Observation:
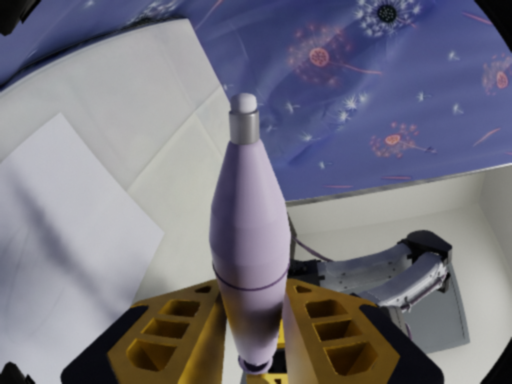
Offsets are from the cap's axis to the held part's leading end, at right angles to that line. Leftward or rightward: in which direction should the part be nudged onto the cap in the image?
Leftward

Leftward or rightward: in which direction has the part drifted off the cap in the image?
Rightward

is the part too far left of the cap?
no

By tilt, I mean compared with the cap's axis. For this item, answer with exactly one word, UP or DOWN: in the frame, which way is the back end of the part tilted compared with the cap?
UP

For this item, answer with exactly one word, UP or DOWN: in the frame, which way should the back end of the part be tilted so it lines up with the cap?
DOWN

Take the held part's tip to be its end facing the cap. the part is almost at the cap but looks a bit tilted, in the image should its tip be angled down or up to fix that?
its tip should be angled up.

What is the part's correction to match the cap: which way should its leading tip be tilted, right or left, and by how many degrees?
Right, 7.6 degrees

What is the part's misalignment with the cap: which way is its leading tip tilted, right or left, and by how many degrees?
Left, 7.6 degrees

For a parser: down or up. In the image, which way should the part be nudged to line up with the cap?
down
